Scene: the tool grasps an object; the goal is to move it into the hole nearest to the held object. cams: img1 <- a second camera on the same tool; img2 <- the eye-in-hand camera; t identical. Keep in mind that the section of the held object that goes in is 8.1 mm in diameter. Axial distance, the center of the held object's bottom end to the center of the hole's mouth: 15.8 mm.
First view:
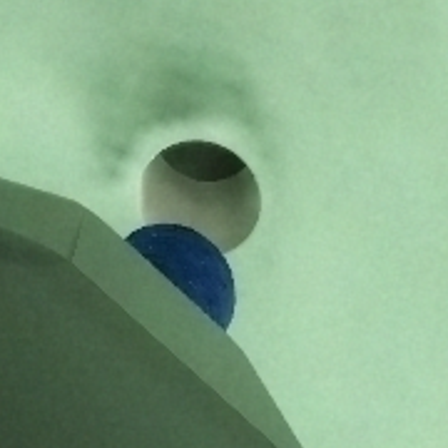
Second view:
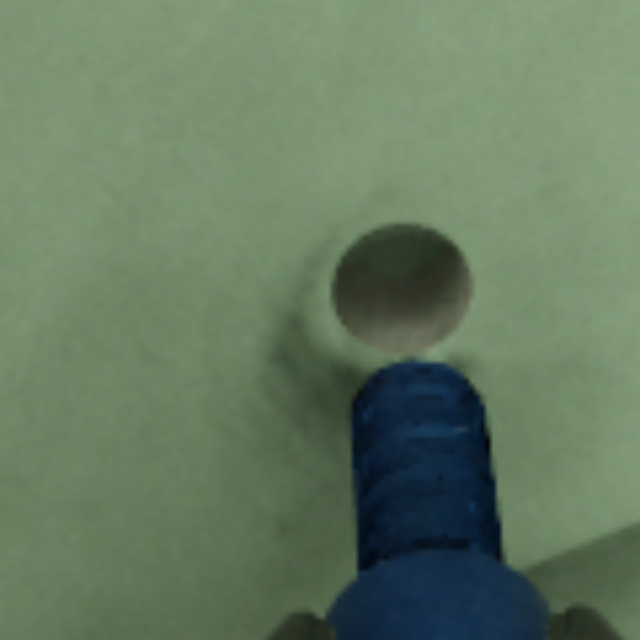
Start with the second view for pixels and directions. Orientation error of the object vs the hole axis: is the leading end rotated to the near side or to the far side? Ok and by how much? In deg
near side, 11°
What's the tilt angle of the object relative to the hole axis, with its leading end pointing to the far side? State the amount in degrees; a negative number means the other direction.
-11
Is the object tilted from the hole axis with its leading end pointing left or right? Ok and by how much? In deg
right, 3°
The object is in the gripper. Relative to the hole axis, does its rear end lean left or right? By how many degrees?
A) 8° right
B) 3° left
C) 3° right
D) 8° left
B
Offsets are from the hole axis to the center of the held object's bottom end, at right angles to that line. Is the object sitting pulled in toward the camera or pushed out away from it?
Pushed out away from the camera, 1.6 mm.
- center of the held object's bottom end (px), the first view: (169, 288)
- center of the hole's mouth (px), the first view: (198, 200)
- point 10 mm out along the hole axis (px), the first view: (191, 264)
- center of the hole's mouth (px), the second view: (402, 290)
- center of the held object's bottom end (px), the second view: (418, 415)
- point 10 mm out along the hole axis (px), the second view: (413, 351)
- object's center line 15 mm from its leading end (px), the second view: (432, 577)
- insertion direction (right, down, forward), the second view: [-0.06, -0.35, 0.93]
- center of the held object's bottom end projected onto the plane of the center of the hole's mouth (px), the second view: (401, 313)
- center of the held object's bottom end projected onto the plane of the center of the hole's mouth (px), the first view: (184, 183)
